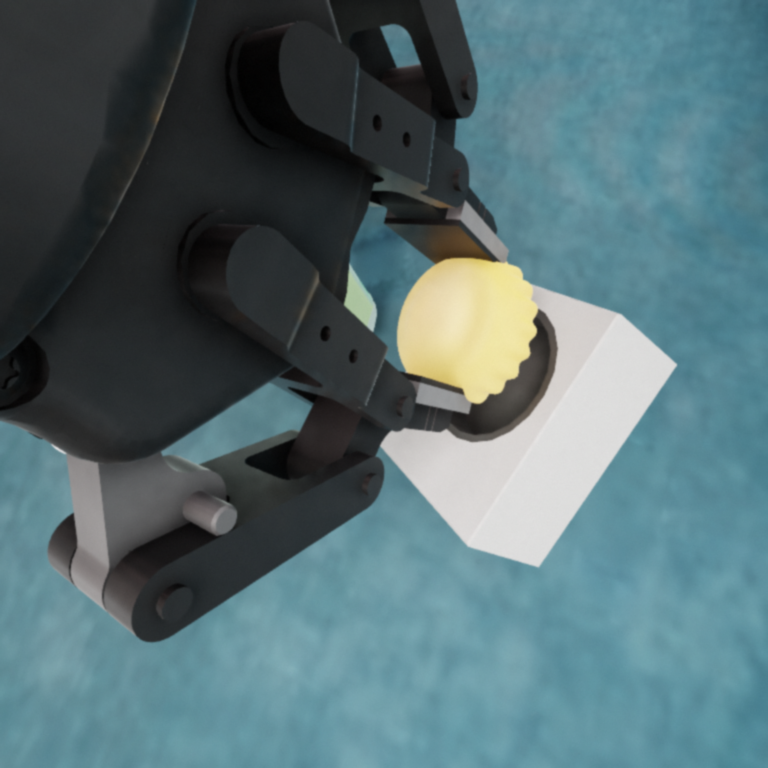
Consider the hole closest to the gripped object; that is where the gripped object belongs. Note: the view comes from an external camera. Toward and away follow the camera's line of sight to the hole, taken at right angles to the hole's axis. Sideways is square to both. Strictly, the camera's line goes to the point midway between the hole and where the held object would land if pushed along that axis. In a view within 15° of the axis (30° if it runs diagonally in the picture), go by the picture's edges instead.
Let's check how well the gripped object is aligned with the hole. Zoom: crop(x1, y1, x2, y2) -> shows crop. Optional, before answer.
crop(360, 180, 690, 510)
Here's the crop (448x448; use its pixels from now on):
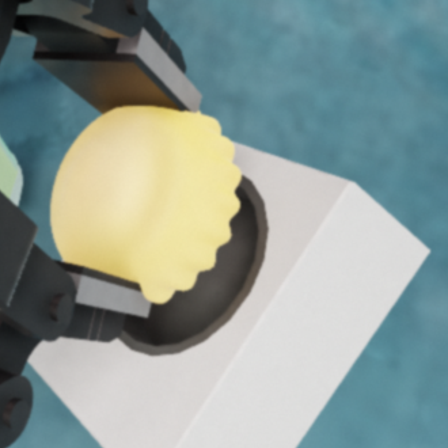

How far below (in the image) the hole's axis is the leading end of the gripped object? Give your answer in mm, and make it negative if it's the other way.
-7.7

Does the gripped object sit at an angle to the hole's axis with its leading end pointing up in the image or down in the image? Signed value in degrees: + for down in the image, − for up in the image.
-7

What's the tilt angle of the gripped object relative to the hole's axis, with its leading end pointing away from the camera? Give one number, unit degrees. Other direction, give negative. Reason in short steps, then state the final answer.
If it were straight, the gripped object would be seen about 50° from end-on
It's seen about 42° from end-on
Its back end leans 50 - 42 = 8° toward the camera, so its leading end points away from the camera
Final answer: 8

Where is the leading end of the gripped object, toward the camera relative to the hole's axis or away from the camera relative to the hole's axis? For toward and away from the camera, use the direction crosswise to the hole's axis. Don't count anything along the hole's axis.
toward
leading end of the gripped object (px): (159, 209)
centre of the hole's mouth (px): (176, 257)
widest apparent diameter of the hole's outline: 186 px
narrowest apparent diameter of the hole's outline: 128 px
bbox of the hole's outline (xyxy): [109, 174, 258, 344]
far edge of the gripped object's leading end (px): (102, 177)
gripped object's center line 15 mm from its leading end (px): (116, 192)
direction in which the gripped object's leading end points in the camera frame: [0.74, 0.20, 0.64]
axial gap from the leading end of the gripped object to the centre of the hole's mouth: 20.4 mm
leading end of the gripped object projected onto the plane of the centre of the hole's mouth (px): (213, 244)
